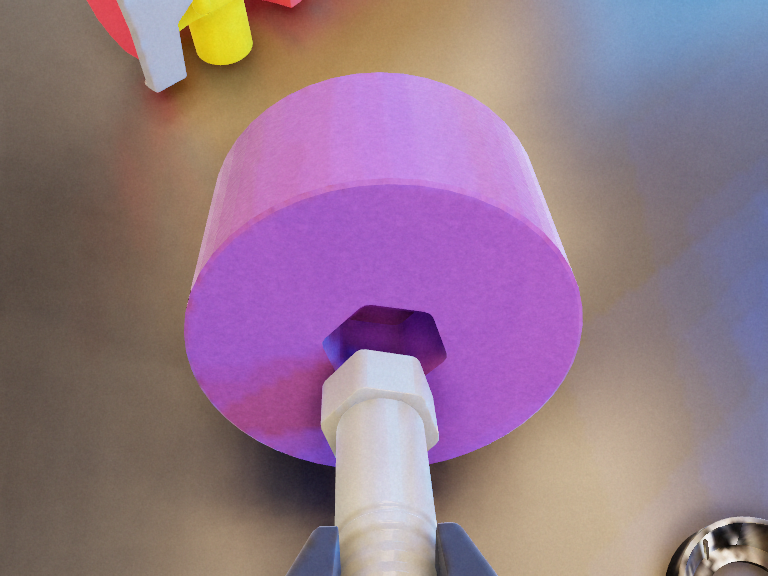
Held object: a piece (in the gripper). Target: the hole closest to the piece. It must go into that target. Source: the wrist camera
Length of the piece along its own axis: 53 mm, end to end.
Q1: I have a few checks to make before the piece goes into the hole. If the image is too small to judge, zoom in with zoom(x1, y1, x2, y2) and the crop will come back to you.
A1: zoom(230, 176, 630, 576)
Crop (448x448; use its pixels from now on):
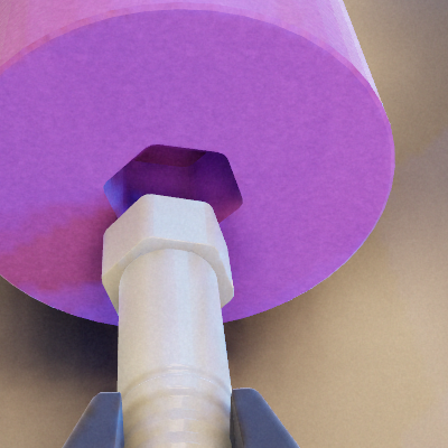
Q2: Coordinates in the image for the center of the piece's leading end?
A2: (166, 242)
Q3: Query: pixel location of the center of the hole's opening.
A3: (173, 195)
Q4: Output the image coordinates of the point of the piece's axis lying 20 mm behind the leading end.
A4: (170, 329)
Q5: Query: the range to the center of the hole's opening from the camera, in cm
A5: 13.7 cm
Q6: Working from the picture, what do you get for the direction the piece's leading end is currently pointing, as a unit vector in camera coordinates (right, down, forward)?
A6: [-0.04, -0.51, 0.86]
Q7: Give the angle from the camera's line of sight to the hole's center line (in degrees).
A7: 44
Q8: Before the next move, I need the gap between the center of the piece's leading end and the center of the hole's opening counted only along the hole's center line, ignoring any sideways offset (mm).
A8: 3
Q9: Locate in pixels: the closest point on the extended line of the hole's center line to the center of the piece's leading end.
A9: (174, 208)
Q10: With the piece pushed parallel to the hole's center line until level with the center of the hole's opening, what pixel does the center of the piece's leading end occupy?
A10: (165, 229)
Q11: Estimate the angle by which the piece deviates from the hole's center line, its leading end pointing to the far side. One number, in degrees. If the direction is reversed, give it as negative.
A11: +9
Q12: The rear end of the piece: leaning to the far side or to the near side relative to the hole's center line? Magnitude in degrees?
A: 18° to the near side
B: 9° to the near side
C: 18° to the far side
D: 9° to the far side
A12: B
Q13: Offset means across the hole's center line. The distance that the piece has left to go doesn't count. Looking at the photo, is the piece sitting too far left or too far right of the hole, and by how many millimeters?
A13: Too far left, 2 mm
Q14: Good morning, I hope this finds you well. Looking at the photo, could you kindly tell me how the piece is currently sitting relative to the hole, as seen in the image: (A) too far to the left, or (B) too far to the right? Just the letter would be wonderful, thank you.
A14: A
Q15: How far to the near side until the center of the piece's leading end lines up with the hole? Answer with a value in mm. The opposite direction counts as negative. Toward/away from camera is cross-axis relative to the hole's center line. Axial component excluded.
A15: +8
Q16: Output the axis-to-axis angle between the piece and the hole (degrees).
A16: 9
